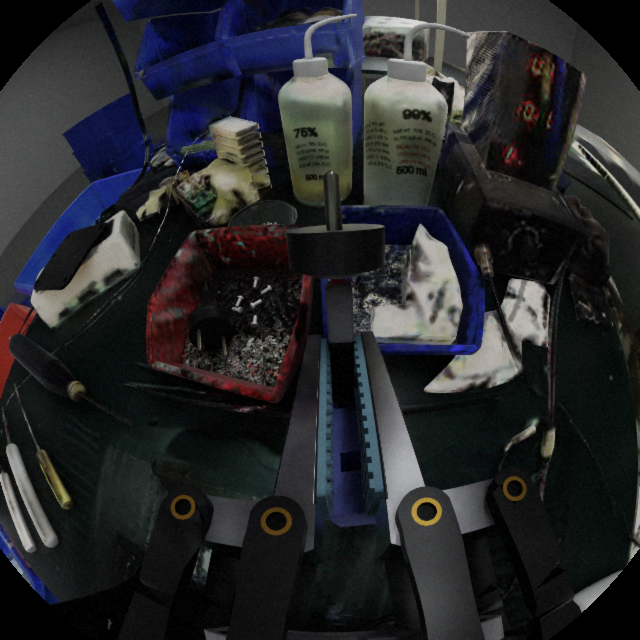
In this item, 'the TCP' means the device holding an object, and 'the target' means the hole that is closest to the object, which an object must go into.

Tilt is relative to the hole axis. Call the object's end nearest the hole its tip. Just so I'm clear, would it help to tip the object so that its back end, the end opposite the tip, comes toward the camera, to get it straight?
Yes
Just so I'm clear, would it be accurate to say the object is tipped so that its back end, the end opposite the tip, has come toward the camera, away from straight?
No
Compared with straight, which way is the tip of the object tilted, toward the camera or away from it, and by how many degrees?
Toward the camera, 13°
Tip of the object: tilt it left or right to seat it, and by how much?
Right by 12°
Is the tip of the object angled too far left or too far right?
Too far left
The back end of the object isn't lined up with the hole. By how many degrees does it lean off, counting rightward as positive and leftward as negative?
+12°
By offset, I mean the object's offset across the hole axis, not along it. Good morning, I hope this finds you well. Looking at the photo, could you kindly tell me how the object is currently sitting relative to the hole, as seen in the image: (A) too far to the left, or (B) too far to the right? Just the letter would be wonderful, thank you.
A
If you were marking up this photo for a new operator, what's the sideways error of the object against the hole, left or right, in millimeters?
Left, 1 mm
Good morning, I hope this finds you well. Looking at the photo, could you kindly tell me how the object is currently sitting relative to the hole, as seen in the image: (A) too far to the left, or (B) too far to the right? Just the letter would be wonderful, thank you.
A
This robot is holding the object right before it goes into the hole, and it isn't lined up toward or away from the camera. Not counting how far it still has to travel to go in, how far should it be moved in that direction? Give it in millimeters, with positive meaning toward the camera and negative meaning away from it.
-2 mm
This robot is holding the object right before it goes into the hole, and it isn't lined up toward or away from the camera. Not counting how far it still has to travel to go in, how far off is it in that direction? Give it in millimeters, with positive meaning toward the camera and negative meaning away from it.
+2 mm
